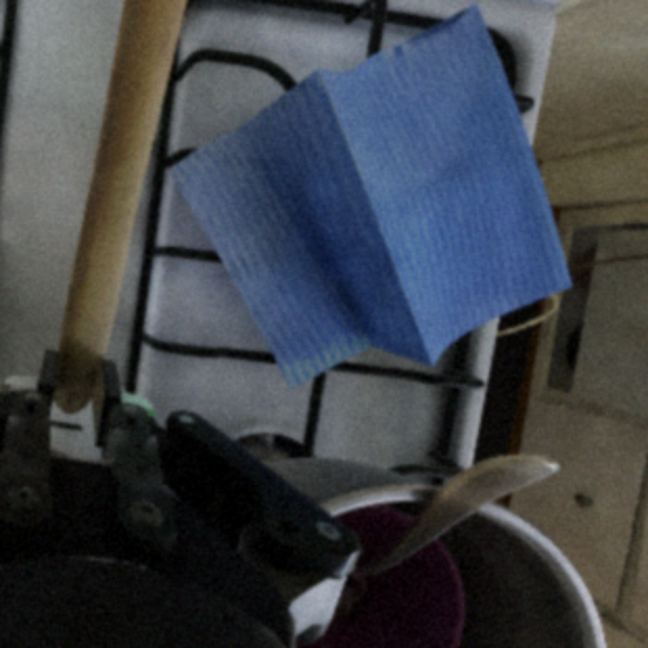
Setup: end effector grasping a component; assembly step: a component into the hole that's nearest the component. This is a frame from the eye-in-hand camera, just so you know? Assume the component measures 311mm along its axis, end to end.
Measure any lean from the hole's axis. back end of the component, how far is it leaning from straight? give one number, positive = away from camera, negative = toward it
-21°
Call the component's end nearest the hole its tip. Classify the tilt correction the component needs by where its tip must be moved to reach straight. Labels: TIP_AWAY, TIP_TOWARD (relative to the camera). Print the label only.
TIP_TOWARD
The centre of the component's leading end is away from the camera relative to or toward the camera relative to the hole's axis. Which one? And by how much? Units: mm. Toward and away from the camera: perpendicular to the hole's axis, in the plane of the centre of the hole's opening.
Can't tell exactly from this view: probably between 10.0 mm toward and 1.0 mm away. A closer look or another angle would help.
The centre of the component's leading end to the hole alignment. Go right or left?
left
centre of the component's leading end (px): [69, 410]
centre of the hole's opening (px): [60, 424]
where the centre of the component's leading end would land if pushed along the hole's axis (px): [65, 427]
